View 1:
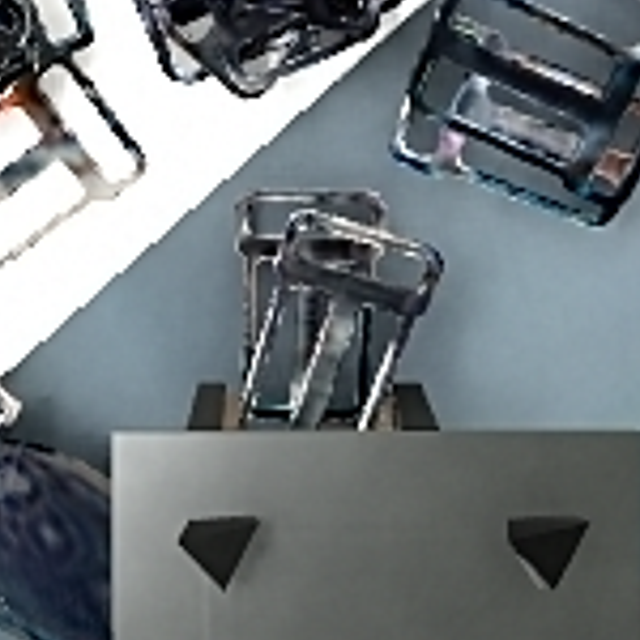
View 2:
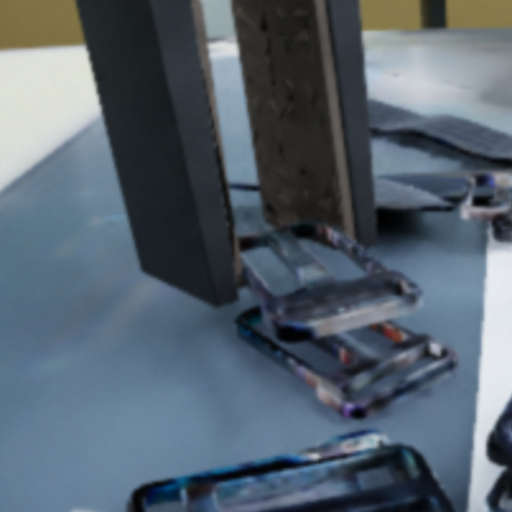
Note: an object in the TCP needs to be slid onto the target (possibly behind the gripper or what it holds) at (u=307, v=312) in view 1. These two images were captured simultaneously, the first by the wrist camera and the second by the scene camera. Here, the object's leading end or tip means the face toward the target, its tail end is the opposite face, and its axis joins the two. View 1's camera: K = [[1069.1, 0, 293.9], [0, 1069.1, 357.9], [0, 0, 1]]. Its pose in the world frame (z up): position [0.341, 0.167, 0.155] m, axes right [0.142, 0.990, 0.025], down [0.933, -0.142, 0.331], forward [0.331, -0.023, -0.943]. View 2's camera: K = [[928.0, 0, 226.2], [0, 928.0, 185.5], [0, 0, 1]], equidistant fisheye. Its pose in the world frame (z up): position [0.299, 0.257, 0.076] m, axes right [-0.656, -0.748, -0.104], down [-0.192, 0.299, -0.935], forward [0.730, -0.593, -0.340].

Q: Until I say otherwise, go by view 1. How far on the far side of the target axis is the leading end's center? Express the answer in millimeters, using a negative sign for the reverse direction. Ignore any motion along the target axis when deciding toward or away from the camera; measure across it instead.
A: +2.4

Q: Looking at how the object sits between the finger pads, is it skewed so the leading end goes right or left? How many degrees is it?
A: Unclear from this view: somewhere between 18 degrees left and 41 degrees right. I'd look again from closer, or from another side.

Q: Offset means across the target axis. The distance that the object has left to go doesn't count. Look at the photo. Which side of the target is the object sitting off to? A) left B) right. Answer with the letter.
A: B

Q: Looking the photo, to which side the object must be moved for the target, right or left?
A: Left

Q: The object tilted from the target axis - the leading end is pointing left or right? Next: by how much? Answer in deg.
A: 0 degrees
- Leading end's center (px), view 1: (330, 346)
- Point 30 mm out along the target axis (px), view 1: (317, 383)
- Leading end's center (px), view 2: (311, 279)
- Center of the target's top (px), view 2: (337, 336)
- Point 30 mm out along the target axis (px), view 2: (325, 155)
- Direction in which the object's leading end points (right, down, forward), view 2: [0.12, 0.94, 0.32]
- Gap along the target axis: 10.4 mm
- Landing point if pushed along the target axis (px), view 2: (315, 338)
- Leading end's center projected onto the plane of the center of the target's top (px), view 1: (326, 324)

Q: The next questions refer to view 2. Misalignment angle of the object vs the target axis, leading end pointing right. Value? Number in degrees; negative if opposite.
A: +1

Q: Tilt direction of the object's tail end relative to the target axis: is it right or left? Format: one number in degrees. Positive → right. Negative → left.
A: -1
